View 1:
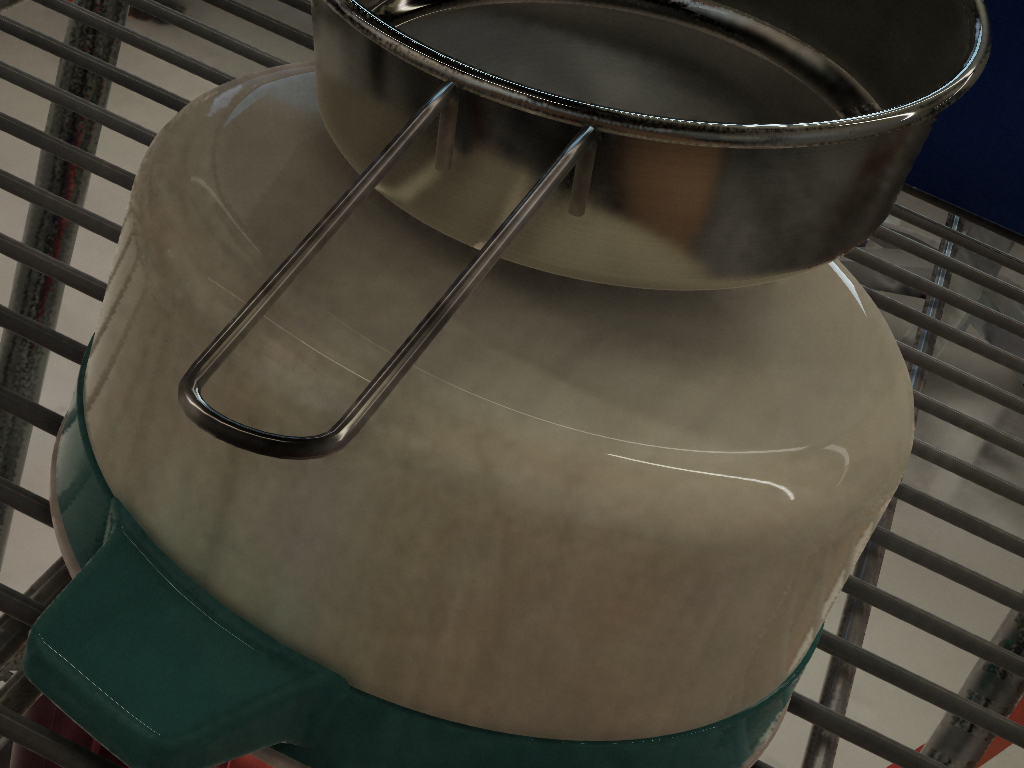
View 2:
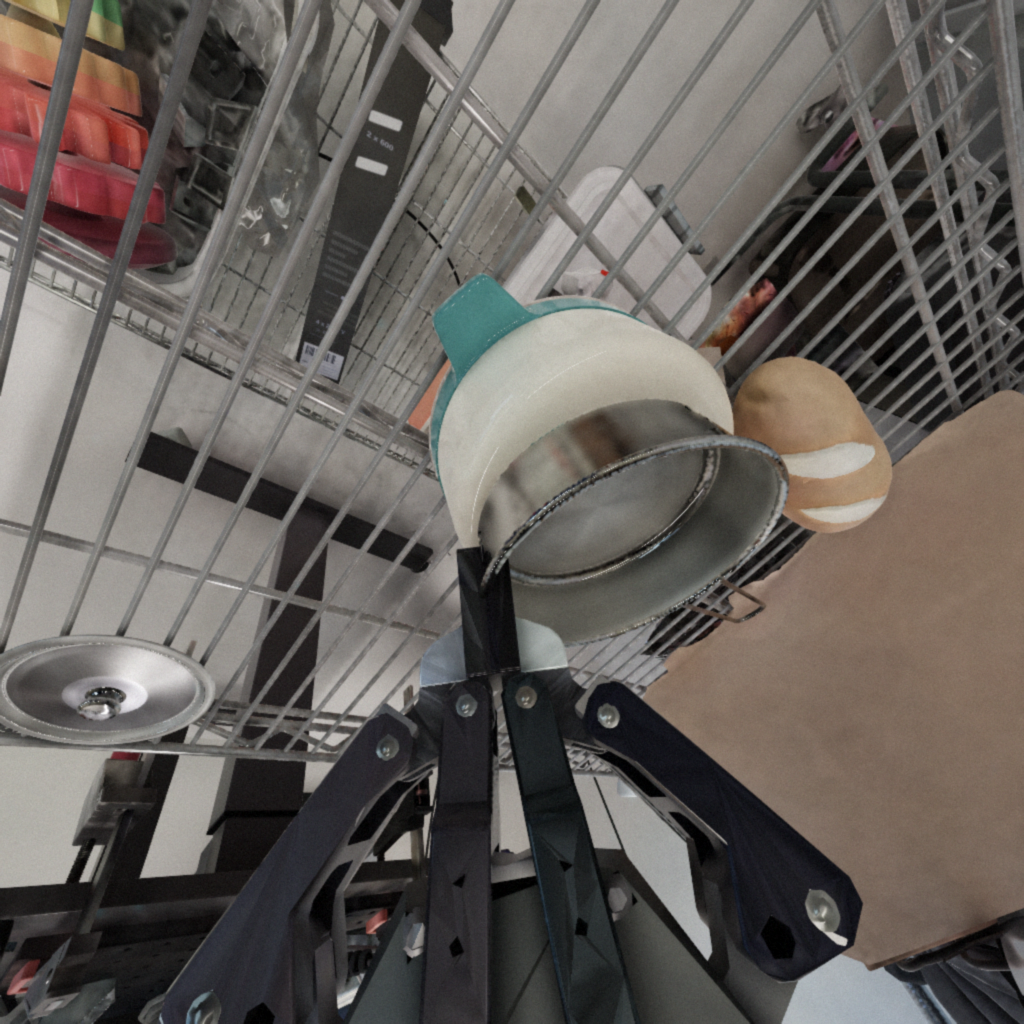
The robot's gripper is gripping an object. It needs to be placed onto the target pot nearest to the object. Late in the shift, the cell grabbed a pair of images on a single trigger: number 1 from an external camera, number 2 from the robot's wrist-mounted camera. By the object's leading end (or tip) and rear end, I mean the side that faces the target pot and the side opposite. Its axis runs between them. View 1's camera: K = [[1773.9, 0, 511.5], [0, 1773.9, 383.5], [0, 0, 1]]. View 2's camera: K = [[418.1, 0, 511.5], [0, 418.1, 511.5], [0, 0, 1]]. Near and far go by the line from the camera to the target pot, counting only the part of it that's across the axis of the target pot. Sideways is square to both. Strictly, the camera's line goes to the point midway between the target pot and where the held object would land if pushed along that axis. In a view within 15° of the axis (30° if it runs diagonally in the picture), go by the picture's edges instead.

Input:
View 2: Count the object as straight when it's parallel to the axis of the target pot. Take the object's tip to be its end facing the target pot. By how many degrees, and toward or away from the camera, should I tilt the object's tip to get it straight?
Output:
10 degrees, away from the camera.
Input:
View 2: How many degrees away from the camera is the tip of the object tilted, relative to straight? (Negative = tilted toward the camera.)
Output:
-10°
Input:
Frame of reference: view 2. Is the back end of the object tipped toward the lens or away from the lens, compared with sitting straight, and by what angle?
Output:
Away from the lens, 10°
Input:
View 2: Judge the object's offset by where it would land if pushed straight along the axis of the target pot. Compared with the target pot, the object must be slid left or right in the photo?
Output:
Right
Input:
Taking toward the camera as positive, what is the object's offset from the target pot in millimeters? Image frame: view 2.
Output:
13.2 mm
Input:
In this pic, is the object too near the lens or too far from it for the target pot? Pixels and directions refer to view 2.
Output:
Too near
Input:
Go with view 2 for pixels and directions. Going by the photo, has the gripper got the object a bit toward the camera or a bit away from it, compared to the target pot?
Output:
A bit toward the camera, 13.2 mm.
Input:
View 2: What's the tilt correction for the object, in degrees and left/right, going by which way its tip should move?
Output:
6° left
